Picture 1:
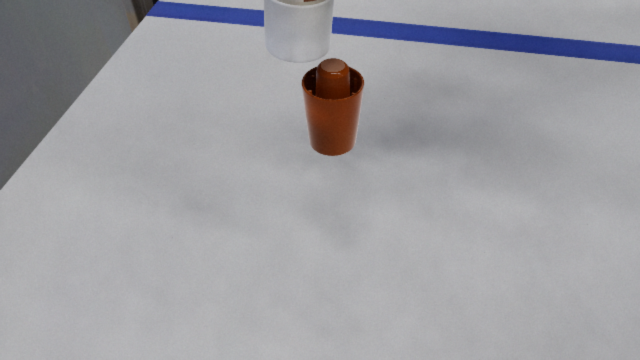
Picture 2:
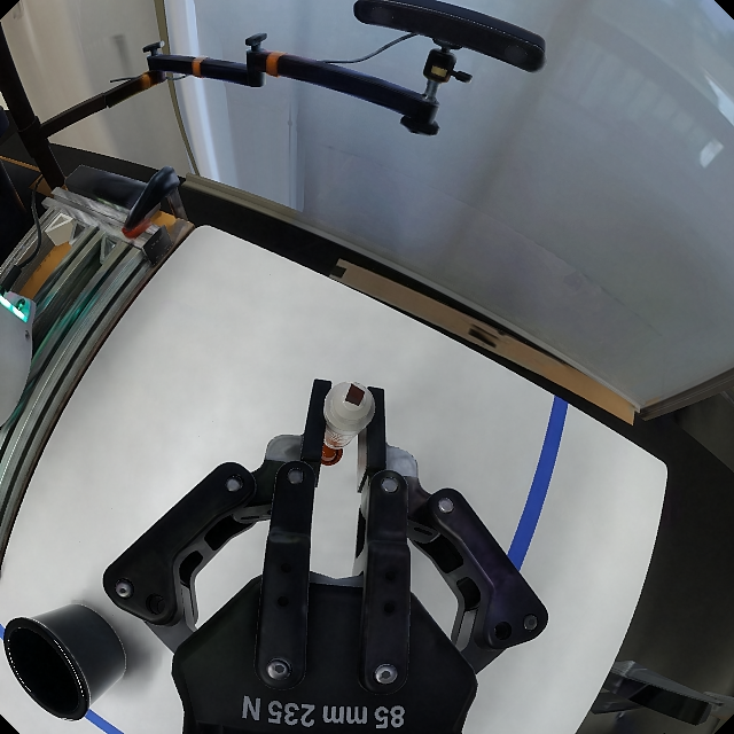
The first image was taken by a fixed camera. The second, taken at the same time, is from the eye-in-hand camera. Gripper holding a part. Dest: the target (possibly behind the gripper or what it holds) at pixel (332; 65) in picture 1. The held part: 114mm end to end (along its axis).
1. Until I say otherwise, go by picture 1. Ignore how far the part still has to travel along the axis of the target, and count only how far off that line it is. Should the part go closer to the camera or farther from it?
Closer
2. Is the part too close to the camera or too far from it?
Too far
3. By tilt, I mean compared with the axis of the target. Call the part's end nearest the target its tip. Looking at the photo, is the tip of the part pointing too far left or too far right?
It's pointing too far left.
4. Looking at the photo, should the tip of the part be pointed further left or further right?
It should be pointed further right.
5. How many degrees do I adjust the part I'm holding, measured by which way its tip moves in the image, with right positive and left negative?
4.0°
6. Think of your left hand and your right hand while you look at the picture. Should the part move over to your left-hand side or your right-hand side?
It should move over to the right-hand side.
